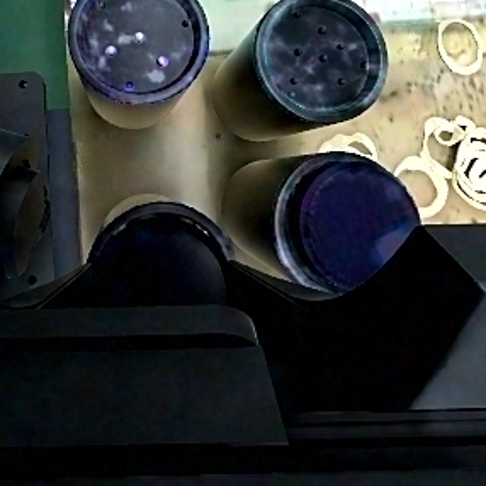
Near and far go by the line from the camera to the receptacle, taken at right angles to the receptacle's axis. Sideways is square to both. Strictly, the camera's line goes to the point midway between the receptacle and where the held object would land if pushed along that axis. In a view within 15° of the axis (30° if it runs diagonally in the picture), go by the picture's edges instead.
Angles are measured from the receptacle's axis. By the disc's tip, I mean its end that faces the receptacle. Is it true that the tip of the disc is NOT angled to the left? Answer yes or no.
yes
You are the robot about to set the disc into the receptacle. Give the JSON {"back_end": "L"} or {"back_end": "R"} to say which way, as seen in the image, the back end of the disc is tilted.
{"back_end": "L"}
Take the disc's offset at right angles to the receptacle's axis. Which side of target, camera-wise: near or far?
Near.
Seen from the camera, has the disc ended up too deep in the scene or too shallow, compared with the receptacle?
Too shallow
